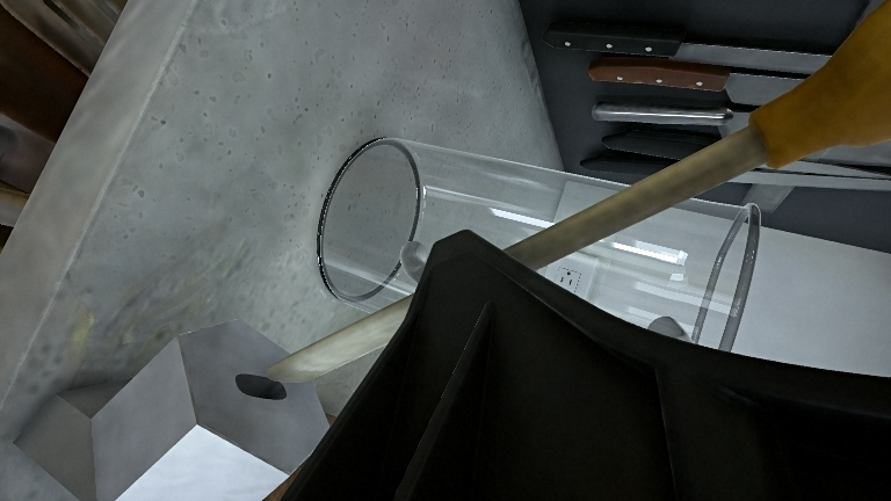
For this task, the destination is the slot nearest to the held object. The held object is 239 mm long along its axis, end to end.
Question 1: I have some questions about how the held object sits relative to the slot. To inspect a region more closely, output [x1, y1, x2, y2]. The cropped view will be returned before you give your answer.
[180, 210, 450, 480]
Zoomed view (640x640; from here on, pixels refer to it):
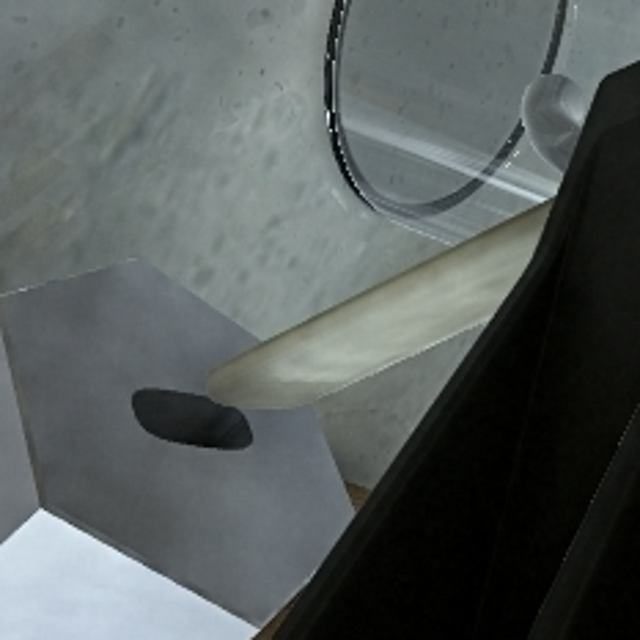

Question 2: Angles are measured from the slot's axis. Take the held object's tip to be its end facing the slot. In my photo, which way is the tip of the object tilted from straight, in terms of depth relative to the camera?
Away from the camera

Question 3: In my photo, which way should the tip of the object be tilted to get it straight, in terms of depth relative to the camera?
Toward the camera

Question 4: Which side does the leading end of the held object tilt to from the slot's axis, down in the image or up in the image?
up

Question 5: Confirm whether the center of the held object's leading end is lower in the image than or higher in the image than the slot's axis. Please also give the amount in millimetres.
lower, 2.4 mm

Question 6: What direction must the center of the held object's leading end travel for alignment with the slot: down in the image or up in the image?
up

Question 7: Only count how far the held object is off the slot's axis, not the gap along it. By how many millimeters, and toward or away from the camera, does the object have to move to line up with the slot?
2.3 mm toward the camera.

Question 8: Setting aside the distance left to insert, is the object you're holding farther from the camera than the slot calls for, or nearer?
Farther
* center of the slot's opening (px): [195, 419]
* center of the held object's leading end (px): [249, 392]
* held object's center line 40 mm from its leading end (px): [445, 296]
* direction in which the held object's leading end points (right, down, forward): [-0.78, 0.43, 0.46]
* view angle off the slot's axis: 57°
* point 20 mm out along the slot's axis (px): [292, 329]
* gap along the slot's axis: 7.5 mm
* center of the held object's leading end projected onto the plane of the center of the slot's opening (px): [213, 425]
